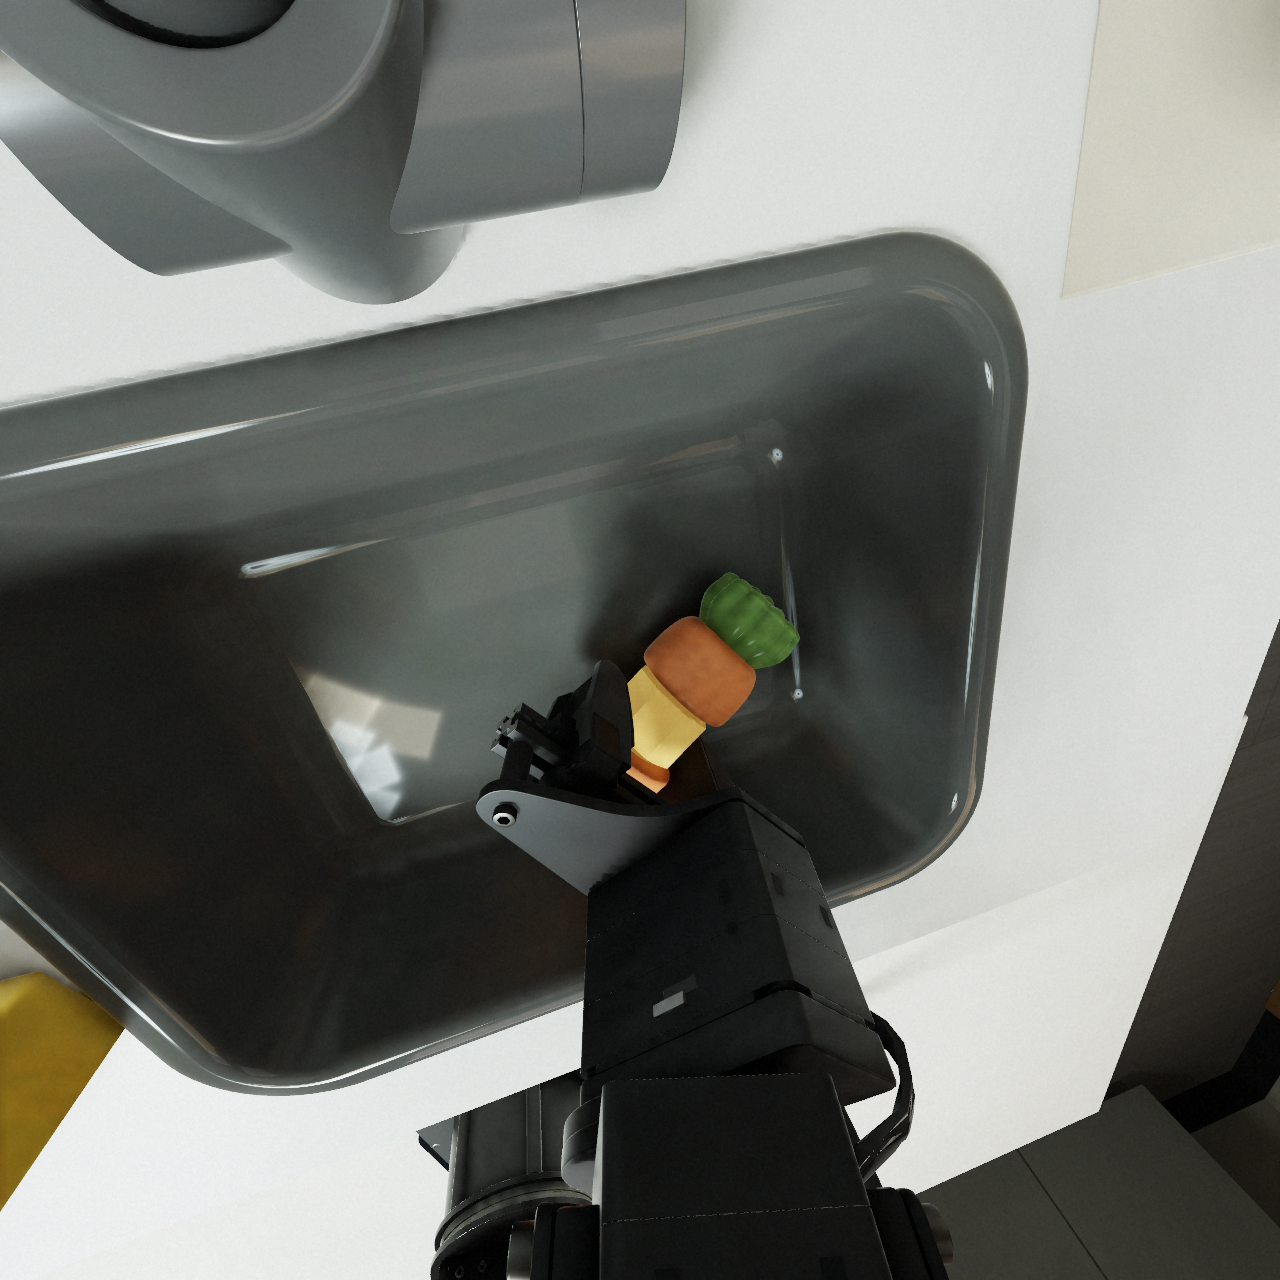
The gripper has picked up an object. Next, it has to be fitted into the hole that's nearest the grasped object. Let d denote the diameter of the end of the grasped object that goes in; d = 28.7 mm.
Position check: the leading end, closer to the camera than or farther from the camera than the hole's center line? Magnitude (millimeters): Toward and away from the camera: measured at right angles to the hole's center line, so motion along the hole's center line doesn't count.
Can't tell exactly from this view: probably between 9 mm closer and 1 mm farther. A closer look or another angle would help.
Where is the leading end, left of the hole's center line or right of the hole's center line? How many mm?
0 mm
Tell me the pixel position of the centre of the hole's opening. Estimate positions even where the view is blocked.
(679, 691)
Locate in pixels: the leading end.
(674, 695)
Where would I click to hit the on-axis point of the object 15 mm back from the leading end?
(645, 726)
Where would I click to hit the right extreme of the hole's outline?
(712, 723)
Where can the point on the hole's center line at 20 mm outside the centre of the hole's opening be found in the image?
(639, 732)
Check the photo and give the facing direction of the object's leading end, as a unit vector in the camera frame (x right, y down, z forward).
[0.67, -0.74, -0.12]
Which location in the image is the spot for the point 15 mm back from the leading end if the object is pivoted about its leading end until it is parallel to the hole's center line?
(644, 726)
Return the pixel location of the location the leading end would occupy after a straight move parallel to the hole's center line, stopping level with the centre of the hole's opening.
(678, 691)
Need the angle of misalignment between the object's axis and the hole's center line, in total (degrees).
1 degree
